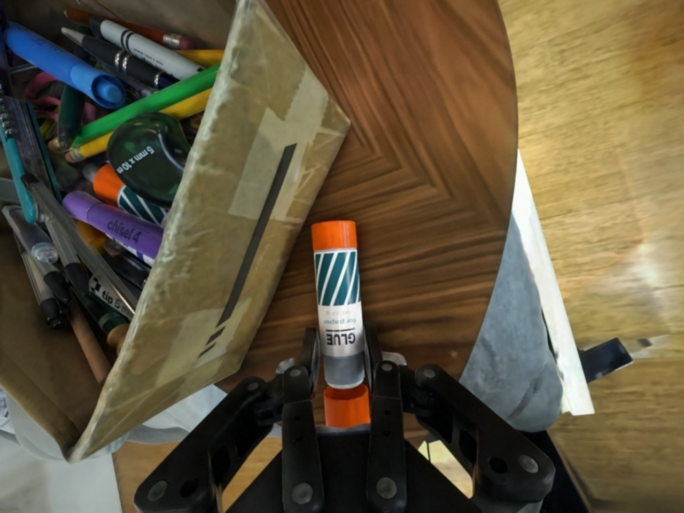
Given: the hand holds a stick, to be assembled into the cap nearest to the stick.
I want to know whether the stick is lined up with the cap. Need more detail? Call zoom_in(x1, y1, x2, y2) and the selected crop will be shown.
zoom_in(240, 210, 480, 450)
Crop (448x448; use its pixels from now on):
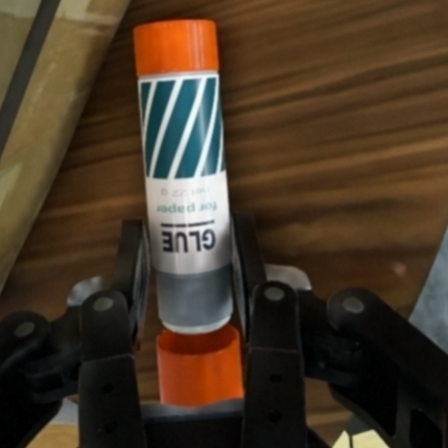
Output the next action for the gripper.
It's lined up and straight, so slide it straight in.
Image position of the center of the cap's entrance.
(197, 336)
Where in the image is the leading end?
(196, 320)
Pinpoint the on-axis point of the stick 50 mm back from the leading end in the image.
(184, 169)
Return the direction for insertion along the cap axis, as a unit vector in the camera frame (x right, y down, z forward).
[0.08, 1.00, 0.00]
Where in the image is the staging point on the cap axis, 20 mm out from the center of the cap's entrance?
(192, 275)
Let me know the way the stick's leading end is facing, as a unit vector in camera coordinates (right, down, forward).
[0.08, 1.00, -0.01]
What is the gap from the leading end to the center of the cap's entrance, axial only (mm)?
5.1 mm
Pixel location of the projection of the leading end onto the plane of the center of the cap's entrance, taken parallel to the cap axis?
(197, 336)
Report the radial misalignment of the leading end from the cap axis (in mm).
0.1 mm
